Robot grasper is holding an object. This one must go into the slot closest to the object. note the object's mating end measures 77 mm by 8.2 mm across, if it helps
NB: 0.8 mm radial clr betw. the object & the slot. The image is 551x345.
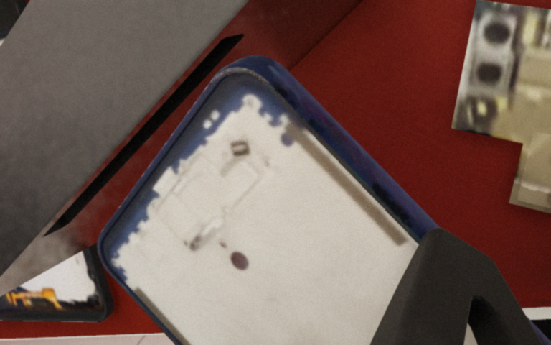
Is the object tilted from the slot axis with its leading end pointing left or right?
left
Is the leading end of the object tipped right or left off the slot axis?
left
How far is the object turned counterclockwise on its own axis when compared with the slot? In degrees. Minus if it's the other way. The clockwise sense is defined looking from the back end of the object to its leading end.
+7
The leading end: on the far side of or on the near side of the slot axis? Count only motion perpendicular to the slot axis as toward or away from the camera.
near side
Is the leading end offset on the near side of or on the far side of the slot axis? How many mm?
near side, 6.5 mm
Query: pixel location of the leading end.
(159,157)
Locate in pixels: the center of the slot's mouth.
(133,146)
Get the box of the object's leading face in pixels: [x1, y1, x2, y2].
[96, 51, 240, 239]
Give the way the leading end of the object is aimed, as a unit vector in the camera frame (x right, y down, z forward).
[-0.69, -0.72, 0.05]
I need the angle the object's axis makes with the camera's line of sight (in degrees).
79°
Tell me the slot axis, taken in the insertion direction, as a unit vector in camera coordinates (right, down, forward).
[-0.62, -0.78, 0.06]
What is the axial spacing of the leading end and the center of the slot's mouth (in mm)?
7.1 mm
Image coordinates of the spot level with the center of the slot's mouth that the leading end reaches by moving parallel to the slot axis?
(140,133)
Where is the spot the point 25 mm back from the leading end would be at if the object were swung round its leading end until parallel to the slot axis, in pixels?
(227,245)
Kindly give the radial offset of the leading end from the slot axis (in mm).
7.2 mm
